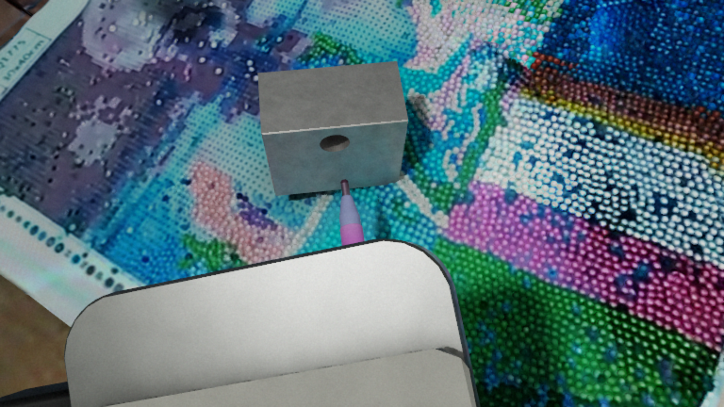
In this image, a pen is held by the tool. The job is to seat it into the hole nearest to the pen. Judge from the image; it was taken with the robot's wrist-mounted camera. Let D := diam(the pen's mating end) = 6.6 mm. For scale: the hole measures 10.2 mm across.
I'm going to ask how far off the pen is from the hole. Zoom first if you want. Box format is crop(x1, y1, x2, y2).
crop(270, 120, 440, 290)
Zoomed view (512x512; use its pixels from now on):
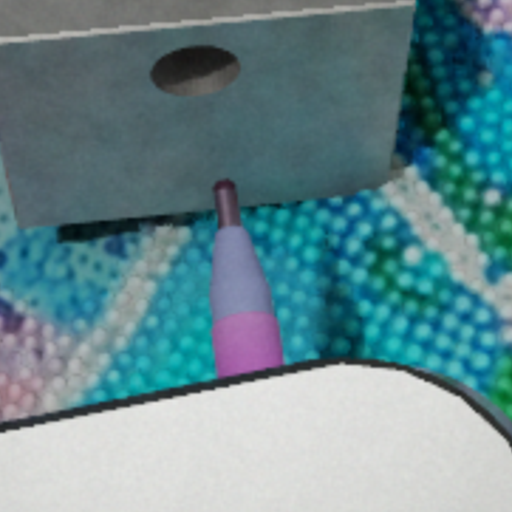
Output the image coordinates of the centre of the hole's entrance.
(195, 71)
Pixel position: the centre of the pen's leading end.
(223, 183)
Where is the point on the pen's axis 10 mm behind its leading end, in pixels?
(236, 267)
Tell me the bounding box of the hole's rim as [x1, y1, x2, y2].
[150, 45, 240, 96]
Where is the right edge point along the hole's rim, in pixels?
(240, 66)
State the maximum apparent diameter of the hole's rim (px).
90
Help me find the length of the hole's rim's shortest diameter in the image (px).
49
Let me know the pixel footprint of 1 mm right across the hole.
8.9
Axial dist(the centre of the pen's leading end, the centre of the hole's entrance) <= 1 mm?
No
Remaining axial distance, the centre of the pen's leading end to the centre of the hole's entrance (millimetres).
15.1 mm
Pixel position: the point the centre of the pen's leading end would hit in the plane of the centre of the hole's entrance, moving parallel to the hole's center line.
(209, 67)
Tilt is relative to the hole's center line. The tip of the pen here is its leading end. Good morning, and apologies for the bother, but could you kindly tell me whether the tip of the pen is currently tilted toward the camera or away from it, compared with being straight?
Toward
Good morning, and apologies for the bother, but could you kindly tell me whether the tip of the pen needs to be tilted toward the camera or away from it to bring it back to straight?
Away
